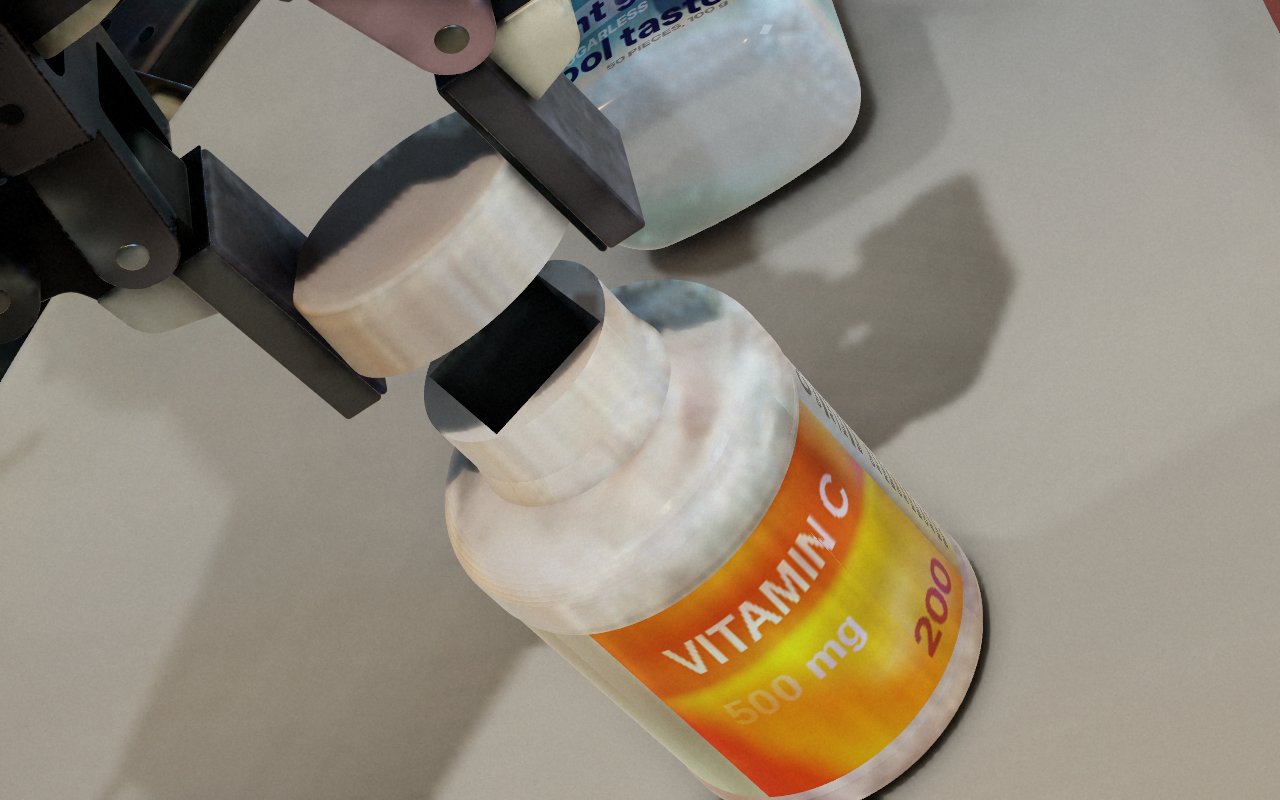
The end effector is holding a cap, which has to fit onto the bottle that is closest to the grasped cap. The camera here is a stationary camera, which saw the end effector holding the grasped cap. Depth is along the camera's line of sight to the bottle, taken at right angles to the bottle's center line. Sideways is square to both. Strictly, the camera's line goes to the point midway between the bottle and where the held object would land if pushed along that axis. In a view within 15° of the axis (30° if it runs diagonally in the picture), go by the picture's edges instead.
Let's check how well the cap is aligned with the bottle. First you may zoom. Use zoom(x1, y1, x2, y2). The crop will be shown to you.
zoom(260, 60, 760, 560)
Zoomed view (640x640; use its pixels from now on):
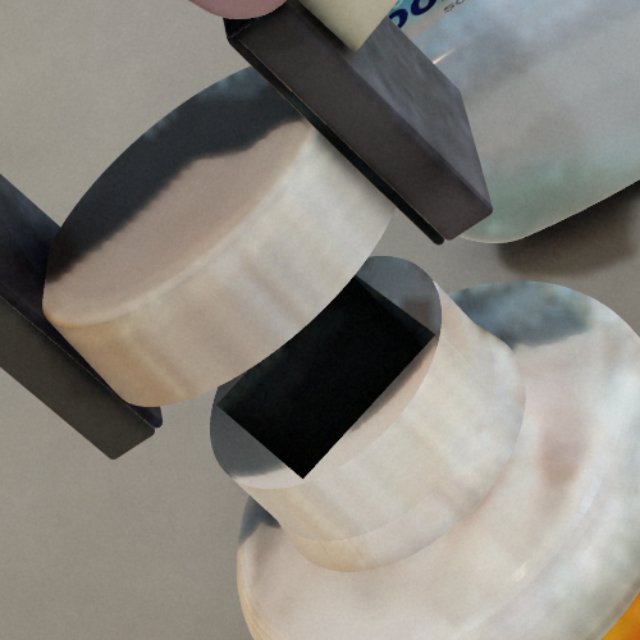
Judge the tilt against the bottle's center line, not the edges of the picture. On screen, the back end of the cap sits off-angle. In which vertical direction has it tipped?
Up
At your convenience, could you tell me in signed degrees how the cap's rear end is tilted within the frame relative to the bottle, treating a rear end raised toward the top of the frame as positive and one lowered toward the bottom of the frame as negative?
+3°
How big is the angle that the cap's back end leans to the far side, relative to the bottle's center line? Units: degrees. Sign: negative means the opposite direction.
11
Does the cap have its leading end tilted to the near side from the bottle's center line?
Yes
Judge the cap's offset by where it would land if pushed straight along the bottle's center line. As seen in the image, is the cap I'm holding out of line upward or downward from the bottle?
upward
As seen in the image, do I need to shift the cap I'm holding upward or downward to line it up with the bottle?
downward
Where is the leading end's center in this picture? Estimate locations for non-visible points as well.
(254, 270)
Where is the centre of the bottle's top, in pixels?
(323, 370)
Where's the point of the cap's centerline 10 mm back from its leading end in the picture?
(196, 204)
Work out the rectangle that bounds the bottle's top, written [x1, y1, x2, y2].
[209, 255, 441, 488]
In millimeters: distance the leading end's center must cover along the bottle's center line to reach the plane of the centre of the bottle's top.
15.3 mm
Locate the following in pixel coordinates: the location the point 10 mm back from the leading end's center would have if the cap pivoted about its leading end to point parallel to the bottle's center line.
(198, 213)
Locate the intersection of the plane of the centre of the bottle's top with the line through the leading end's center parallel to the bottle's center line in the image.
(337, 352)
